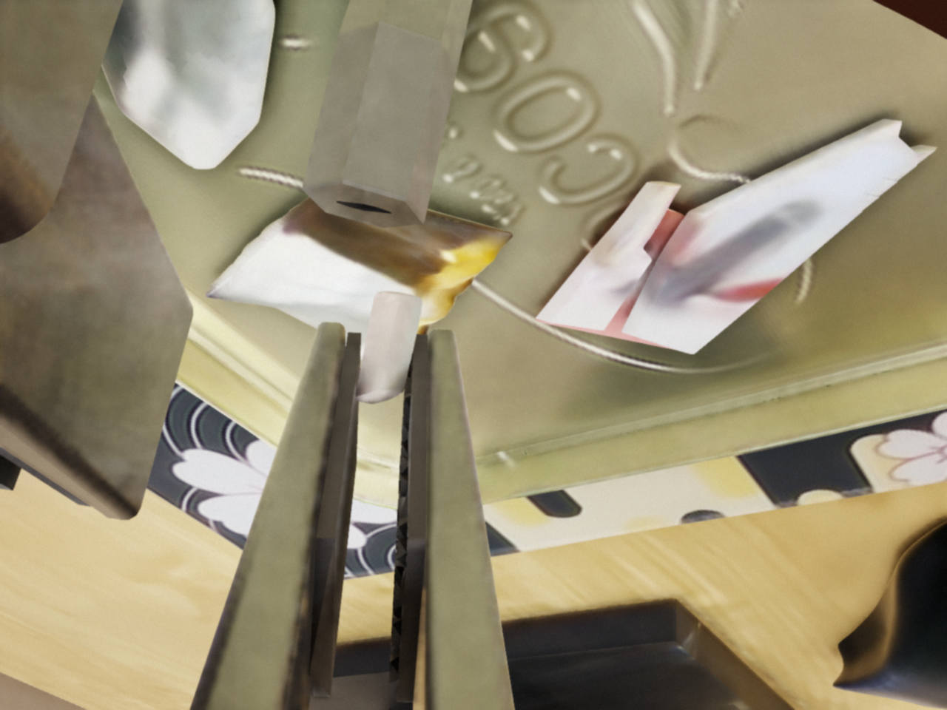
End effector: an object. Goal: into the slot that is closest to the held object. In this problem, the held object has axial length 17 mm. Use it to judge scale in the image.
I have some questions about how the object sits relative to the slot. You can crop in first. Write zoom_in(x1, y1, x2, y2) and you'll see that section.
zoom_in(300, 140, 640, 480)
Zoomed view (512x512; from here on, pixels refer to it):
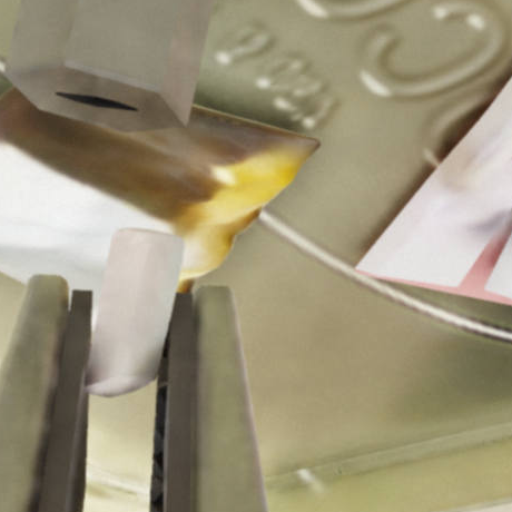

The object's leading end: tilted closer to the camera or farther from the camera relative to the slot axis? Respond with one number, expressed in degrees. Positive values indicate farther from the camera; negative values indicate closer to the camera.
4

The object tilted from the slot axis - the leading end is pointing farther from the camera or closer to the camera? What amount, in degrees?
Farther, 4°

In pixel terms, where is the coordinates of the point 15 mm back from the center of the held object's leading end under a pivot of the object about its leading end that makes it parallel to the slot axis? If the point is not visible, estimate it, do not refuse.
(118,380)

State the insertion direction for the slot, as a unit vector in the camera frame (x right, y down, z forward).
[0.19, -0.96, 0.18]

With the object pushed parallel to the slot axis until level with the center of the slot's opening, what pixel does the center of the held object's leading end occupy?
(175,117)

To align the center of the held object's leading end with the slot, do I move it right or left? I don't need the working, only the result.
Left

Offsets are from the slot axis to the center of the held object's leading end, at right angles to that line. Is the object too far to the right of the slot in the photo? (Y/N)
Y

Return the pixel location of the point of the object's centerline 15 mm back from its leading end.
(119,378)

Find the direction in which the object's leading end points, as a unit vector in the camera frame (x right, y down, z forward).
[0.18, -0.95, 0.25]

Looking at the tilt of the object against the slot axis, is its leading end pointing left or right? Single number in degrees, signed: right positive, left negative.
0

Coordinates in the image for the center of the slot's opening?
(96,101)

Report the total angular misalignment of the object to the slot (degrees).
4°
